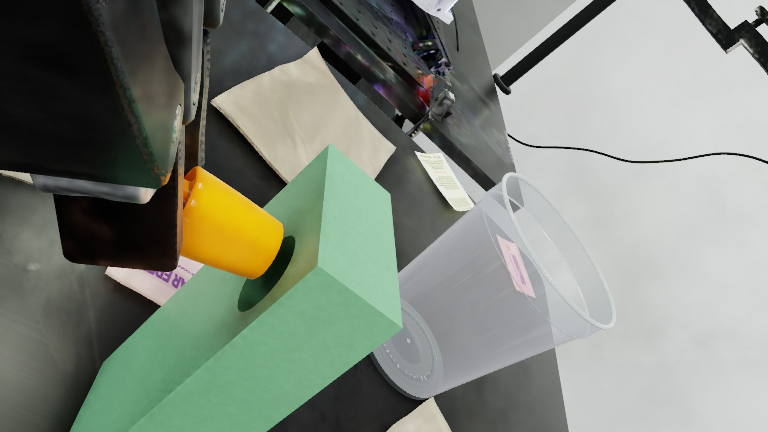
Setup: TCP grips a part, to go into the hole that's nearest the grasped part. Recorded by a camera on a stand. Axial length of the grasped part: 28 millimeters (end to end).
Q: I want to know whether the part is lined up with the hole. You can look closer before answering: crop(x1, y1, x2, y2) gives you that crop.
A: crop(170, 160, 350, 340)
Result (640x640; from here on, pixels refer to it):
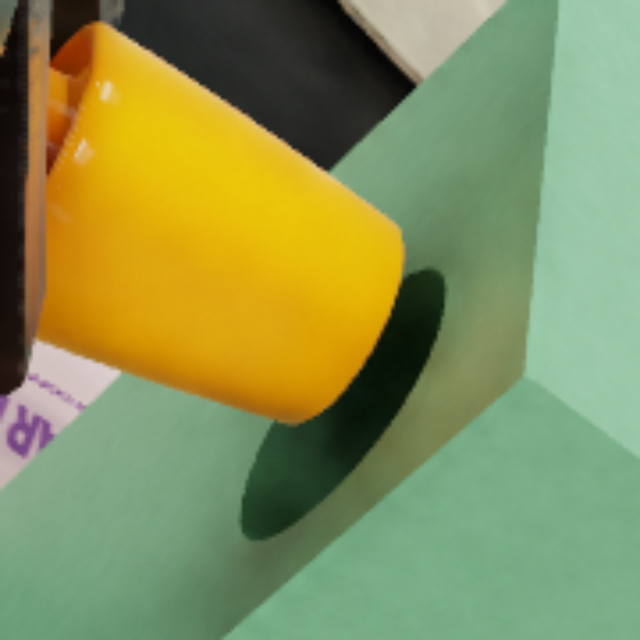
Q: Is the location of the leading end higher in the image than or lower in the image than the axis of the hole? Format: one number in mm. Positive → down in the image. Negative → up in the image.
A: -4.1
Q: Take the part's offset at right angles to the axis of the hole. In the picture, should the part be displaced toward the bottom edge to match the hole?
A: Yes
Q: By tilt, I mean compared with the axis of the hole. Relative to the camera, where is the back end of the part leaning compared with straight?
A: Toward the camera
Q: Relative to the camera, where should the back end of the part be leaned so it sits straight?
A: Away from the camera
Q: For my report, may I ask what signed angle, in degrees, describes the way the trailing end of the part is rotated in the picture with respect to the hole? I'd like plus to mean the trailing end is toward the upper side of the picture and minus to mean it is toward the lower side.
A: -8°
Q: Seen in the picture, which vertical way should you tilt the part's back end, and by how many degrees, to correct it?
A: Up, 8°
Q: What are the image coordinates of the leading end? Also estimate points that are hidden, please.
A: (342, 323)
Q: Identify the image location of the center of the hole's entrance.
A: (342, 400)
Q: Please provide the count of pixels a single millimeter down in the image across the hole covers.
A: 15.3
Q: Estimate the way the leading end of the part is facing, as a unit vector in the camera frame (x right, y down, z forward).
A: [0.74, 0.46, 0.48]
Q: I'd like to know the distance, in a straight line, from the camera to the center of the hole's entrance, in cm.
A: 14.5 cm
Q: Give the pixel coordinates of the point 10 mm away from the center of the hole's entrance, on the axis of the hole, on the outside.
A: (221, 315)
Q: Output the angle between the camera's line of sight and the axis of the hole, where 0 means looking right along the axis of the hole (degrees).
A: 72 degrees
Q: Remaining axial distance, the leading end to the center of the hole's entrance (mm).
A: 3.4 mm
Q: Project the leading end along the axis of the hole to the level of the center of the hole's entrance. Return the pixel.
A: (382, 352)
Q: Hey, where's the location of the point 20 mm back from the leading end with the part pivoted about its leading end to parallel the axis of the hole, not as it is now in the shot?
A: (91, 142)
